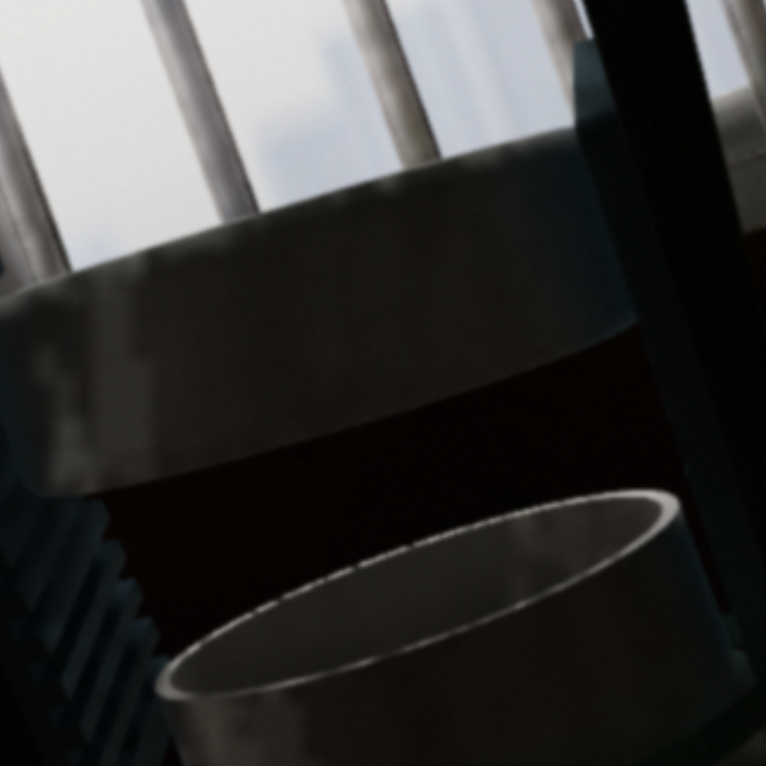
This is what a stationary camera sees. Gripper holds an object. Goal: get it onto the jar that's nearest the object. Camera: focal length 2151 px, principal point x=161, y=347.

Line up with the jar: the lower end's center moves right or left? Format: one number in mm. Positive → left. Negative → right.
-1

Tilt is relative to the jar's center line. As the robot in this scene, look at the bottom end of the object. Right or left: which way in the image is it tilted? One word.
left

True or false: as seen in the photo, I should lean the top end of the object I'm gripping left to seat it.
True

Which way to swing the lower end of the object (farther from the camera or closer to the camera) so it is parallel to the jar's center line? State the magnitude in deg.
farther, 1.0°

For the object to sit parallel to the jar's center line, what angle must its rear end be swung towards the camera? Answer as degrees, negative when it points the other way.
+1.0

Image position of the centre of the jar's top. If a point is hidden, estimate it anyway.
x=411, y=590

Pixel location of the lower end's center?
x=336, y=407

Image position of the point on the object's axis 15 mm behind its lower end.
x=281, y=224

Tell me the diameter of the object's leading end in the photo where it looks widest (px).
646 px

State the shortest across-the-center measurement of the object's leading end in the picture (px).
44 px

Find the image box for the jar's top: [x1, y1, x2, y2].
[153, 490, 680, 699]

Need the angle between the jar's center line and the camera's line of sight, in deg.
80.0°

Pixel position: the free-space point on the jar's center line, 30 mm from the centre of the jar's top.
x=278, y=228

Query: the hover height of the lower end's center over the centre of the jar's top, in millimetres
15 mm

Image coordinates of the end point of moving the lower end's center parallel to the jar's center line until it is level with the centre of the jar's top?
x=403, y=588
